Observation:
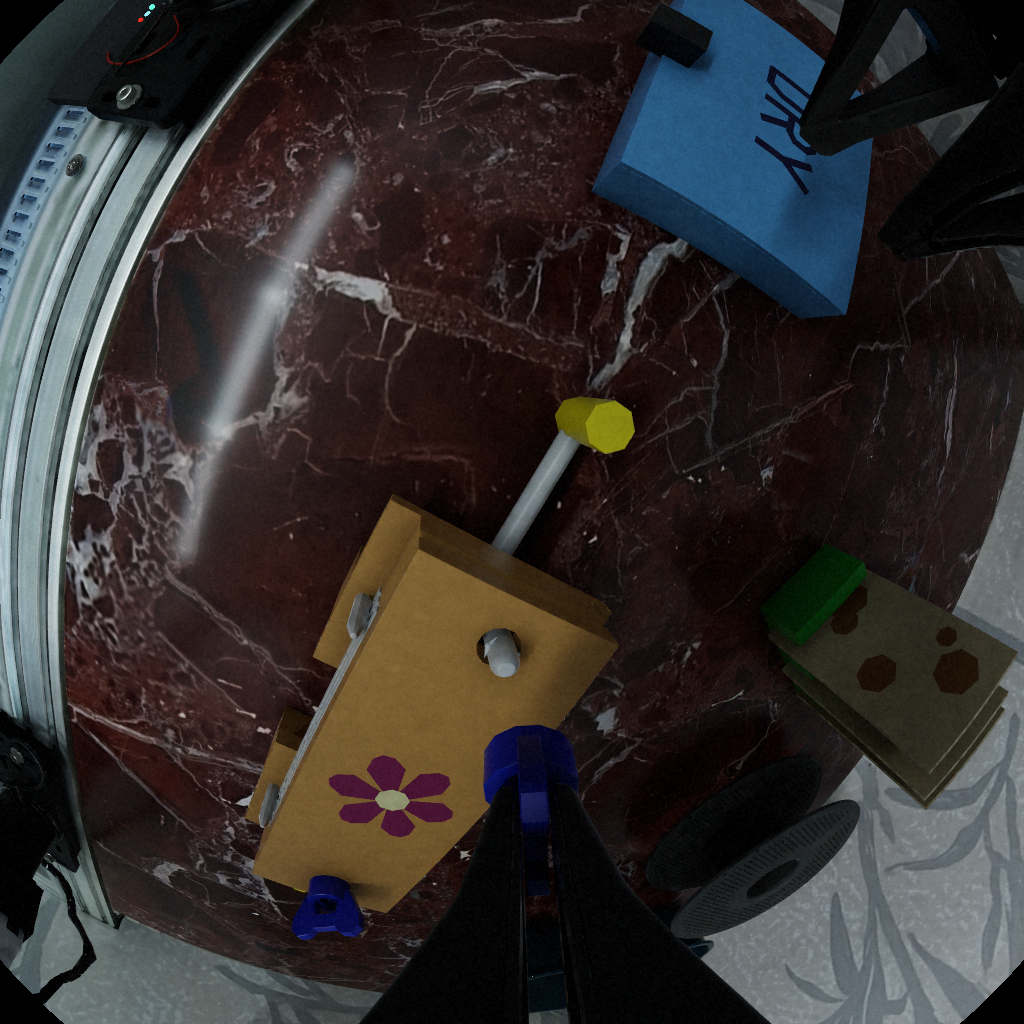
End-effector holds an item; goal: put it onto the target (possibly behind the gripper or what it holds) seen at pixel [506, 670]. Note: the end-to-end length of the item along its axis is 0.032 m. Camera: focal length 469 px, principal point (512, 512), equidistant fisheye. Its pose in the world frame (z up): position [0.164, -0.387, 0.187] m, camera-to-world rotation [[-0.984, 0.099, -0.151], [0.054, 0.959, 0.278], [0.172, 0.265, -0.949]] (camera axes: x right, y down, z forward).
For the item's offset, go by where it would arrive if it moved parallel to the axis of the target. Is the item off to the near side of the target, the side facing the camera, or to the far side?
far

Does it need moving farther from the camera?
No.

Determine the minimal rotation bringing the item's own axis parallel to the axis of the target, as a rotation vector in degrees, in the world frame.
[0, -9, 0]

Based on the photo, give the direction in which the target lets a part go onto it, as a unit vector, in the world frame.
[0.00, 0.00, -1.00]

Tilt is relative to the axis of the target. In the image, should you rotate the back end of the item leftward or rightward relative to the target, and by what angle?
Rightward, 8.5°

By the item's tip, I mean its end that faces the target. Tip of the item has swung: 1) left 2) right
2
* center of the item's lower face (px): (528, 754)
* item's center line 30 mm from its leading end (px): (536, 856)
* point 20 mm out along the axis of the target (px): (519, 712)
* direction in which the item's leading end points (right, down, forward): [-0.02, -0.28, 0.96]
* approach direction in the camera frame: [-0.17, -0.27, 0.95]

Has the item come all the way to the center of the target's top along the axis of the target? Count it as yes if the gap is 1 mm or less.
no
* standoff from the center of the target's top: 32 mm
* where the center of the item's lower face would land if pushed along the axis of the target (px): (507, 680)
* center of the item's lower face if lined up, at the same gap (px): (529, 743)
